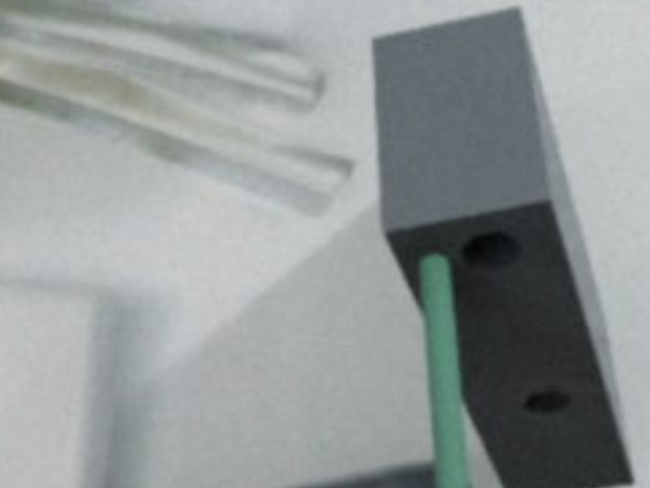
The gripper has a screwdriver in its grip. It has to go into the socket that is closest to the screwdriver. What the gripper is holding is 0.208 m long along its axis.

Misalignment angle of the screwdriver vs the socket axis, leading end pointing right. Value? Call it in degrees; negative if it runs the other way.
0.0

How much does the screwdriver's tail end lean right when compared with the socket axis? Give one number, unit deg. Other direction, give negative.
0.0

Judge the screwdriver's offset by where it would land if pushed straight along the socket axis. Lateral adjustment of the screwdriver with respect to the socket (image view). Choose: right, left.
Right

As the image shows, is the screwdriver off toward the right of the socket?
No
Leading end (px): (434, 263)
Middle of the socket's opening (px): (491, 252)
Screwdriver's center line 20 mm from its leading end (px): (444, 382)
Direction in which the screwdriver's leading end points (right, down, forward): [-0.06, -0.73, 0.68]
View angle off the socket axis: 56.3°
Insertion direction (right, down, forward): [-0.06, -0.72, 0.69]
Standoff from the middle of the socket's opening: 0.001 m
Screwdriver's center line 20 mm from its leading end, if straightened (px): (444, 381)
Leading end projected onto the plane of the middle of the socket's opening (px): (434, 260)
